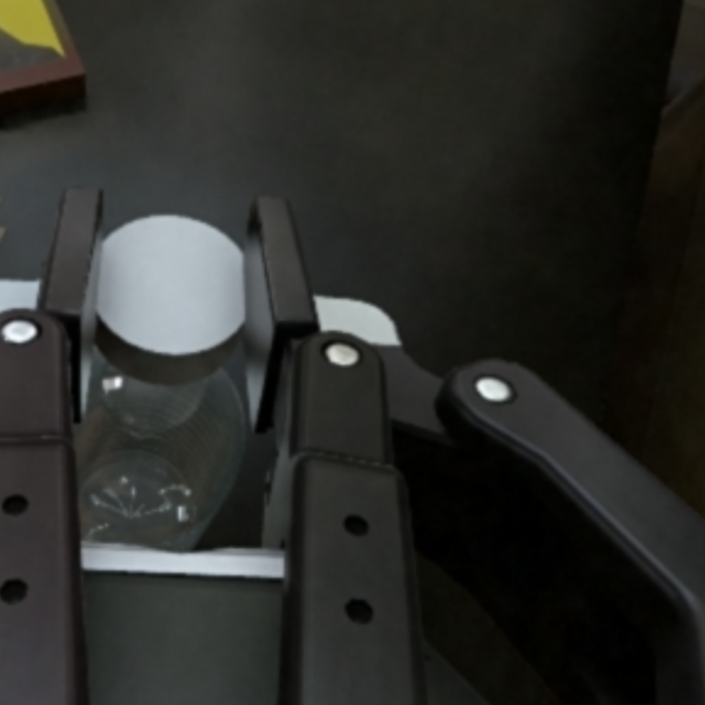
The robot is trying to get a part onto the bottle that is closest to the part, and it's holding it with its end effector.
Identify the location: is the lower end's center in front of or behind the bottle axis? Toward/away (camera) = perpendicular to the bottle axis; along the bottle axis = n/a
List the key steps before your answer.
Lower end at (165, 316), bottle at (155, 370)
Gap along the axis ≈ 41.0 mm
Pushed straight on, it lands at (153, 388)
Its miss has a component of 18.3 px toward the viewer
Scale that way ≈ 3.95 px/mm
Offset = 18.3 / 3.95 = 4.6 mm
Answer: In front

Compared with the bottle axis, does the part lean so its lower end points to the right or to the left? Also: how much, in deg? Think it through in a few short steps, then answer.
Lower end at (165, 316)
10 mm back along its center line: (170, 287)
If it were straight, that would be at (169, 292)
The difference has a component of 0.0 px to the right
At about 5.56 px/mm, that's 0.0 / 5.56 = 0.0 mm
Its back end leans asin(0.0 / 10) = 0° that way
Answer: 0°

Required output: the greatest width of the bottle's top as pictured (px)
105 px

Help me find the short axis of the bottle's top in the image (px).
98 px

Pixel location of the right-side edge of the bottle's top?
(208, 379)

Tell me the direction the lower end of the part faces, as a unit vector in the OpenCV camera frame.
[-0.09, 0.53, 0.84]

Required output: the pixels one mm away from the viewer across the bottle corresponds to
3.9

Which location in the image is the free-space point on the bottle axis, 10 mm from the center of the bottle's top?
(158, 354)

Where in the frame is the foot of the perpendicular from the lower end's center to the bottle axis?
(167, 294)

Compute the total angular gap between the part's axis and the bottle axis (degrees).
7°
